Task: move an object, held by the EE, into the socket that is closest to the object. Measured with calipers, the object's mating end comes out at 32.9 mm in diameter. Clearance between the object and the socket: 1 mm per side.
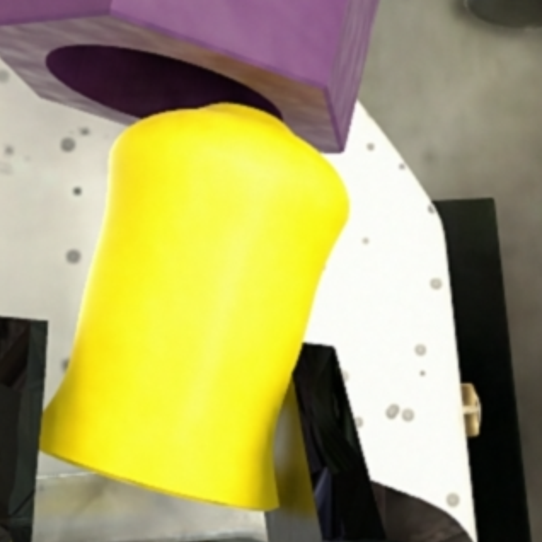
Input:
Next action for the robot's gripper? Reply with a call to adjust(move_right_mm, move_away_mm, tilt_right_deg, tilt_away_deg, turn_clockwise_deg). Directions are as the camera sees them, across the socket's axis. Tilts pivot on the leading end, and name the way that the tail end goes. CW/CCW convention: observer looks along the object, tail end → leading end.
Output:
adjust(-12.0, 9.4, 1, -4, 0)
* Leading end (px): (248, 111)
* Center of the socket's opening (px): (163, 94)
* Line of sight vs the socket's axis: 74°
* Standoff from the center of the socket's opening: 2.0 mm
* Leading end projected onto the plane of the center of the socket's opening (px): (252, 97)
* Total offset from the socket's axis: 15.3 mm
